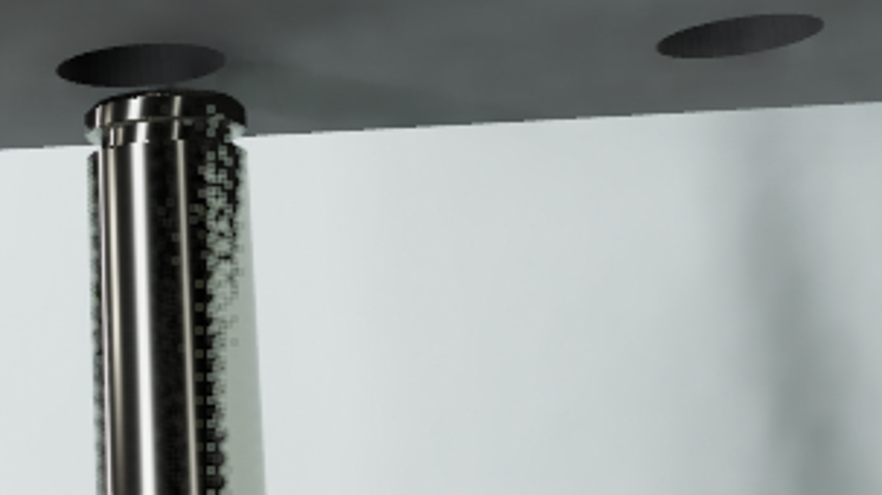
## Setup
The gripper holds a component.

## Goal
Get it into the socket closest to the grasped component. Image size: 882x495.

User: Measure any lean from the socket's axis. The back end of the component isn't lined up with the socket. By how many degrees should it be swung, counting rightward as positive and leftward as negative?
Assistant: +2°
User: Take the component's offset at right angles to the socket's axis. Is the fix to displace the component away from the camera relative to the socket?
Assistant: No
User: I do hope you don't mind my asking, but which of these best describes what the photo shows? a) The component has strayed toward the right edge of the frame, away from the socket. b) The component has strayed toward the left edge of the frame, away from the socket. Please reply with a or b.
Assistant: a
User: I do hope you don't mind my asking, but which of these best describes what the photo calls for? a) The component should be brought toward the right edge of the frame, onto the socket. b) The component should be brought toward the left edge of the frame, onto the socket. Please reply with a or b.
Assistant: b
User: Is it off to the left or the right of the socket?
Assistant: right
